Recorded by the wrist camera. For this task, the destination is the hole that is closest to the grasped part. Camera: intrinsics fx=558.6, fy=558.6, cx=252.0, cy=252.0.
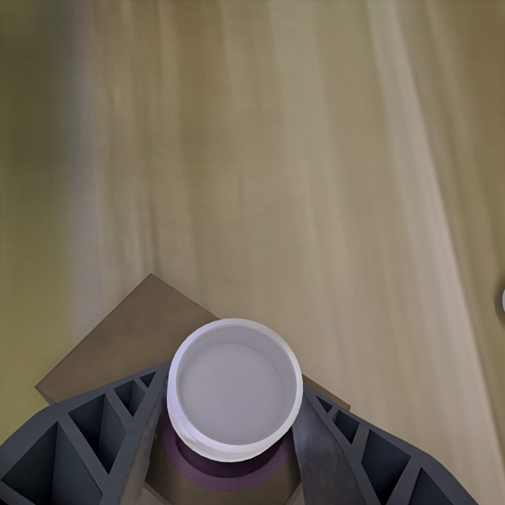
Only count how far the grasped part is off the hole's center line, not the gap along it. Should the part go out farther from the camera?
Yes
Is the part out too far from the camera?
No
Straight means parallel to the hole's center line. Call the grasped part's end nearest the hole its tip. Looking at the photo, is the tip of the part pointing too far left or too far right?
It's pointing too far left.
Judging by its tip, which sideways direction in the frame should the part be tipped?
Right
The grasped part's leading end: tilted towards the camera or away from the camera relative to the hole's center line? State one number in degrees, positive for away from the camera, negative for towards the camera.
+10
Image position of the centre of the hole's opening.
(228, 417)
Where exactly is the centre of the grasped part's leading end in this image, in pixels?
(228, 397)
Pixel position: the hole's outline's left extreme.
(171, 427)
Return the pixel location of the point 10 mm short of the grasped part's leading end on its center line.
(234, 386)
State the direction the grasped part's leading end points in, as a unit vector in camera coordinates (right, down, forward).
[-0.16, 0.46, 0.88]
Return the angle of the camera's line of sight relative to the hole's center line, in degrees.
20 degrees
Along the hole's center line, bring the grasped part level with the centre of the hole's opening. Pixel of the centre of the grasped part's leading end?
(233, 428)
